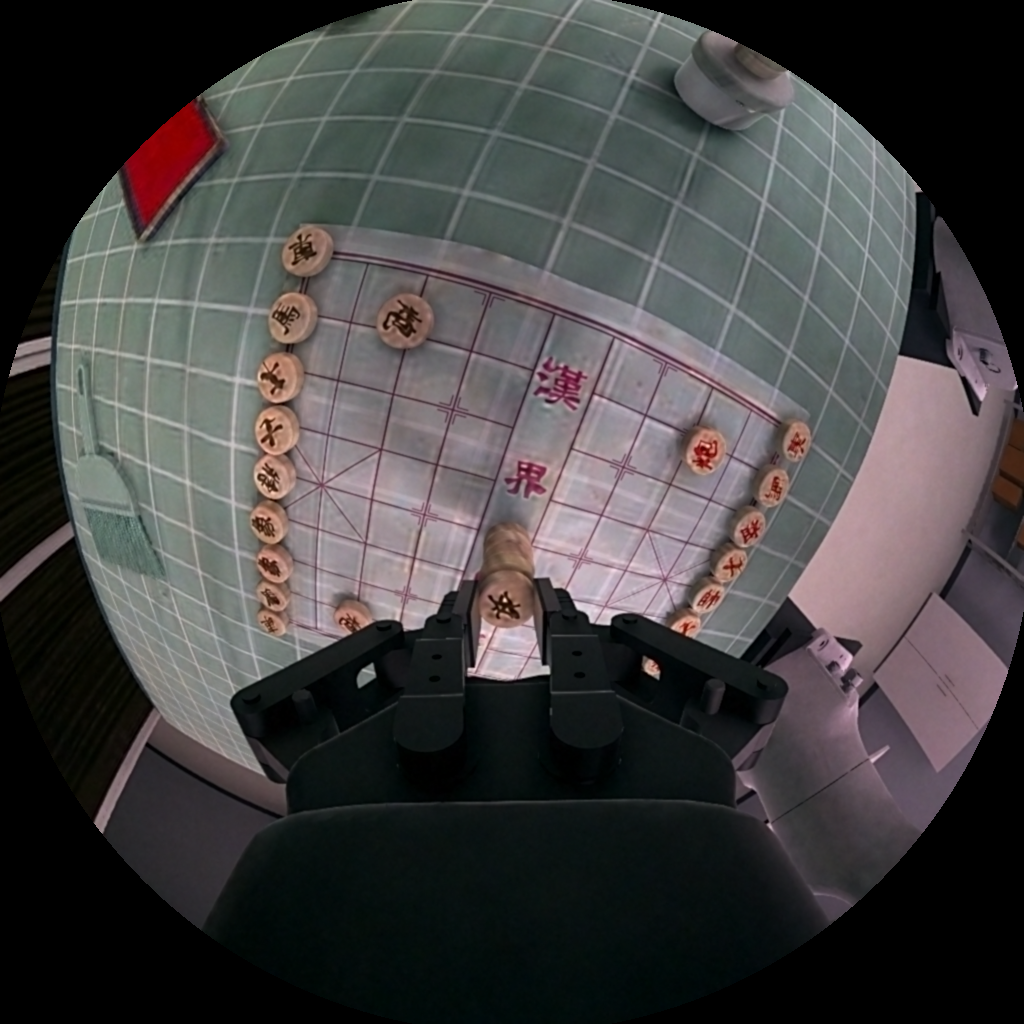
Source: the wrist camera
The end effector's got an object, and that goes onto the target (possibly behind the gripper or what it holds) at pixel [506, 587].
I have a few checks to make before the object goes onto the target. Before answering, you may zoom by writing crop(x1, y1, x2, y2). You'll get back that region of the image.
crop(450, 530, 570, 650)
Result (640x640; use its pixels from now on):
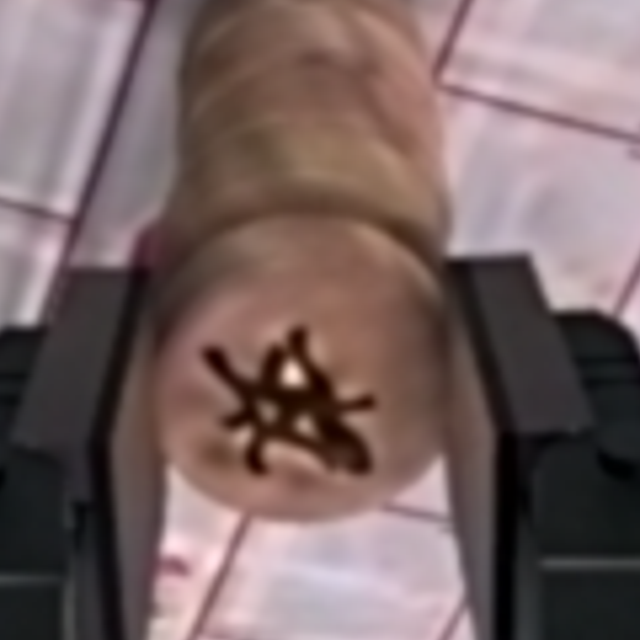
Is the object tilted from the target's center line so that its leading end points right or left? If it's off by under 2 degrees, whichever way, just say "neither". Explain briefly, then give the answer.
Leading end at (302, 341)
10 mm back along its center line: (304, 406)
If it were straight, that would be at (303, 419)
The difference has a component of 0.4 px right
At about 12.76 px/mm, that's 0.4 / 12.76 = 0.0 mm
Its back end leans asin(0.0 / 10) = 0° that way
Answer: neither
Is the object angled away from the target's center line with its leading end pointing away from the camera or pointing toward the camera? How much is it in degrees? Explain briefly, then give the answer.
If it were straight, the object would be seen about 39° from end-on
It's seen about 31° from end-on
Its back end leans 39 - 31 = 8° toward the camera, so its leading end points away from the camera
Answer: 8 degrees away
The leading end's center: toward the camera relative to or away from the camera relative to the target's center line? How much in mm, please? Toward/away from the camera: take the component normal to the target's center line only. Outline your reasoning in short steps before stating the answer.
Leading end at (302, 341), target at (301, 304)
Gap along the axis ≈ 2.1 mm
Pushed straight on, it lands at (301, 325)
Its miss has a component of 20.9 px away from the camera
Scale that way ≈ 9.38 px/mm
Offset = 20.9 / 9.38 = 2.2 mm
Answer: 2.2 mm away
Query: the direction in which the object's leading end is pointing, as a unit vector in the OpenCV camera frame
[-0.03, -0.31, 0.95]
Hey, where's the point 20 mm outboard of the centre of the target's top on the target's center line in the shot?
(305, 465)
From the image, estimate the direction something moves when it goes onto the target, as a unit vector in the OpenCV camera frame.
[-0.03, -0.43, 0.90]
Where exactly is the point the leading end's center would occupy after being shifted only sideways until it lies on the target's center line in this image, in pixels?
(301, 320)
